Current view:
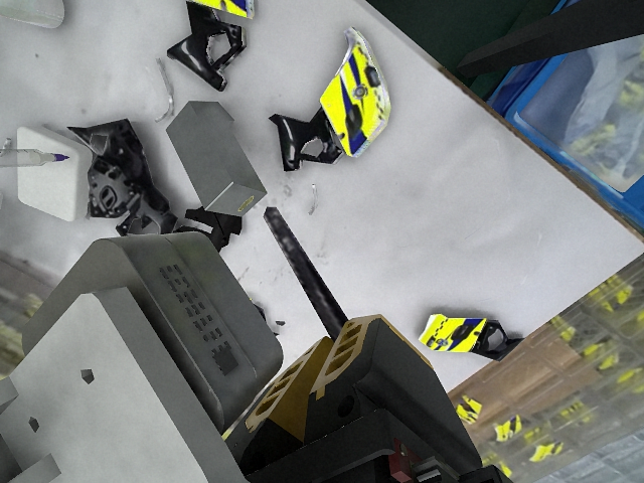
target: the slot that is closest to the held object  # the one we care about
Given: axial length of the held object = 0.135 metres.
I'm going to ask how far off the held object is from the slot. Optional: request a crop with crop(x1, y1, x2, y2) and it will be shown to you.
crop(180, 150, 320, 290)
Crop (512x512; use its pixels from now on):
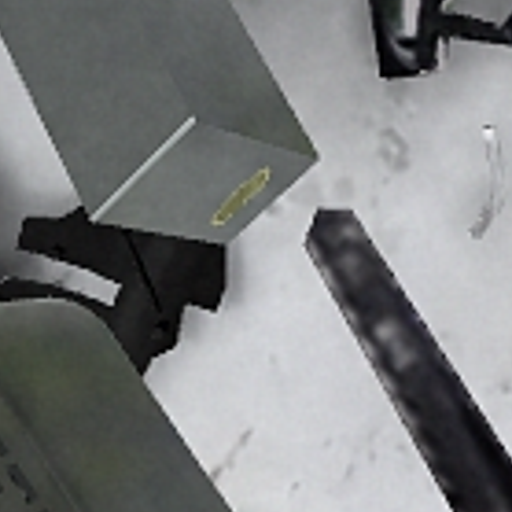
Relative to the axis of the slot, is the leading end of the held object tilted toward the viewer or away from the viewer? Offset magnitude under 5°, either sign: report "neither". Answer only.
neither
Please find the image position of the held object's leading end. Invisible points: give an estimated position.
x=315, y=210
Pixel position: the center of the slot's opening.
x=241, y=196
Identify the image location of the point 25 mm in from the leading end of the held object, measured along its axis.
x=390, y=332
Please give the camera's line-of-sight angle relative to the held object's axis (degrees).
63
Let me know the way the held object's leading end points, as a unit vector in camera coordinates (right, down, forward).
[-0.52, -0.81, 0.28]
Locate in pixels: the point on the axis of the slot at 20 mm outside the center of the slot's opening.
x=293, y=292
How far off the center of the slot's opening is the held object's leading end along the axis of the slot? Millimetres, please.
9.9 mm
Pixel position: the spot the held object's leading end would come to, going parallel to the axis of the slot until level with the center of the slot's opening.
x=289, y=164
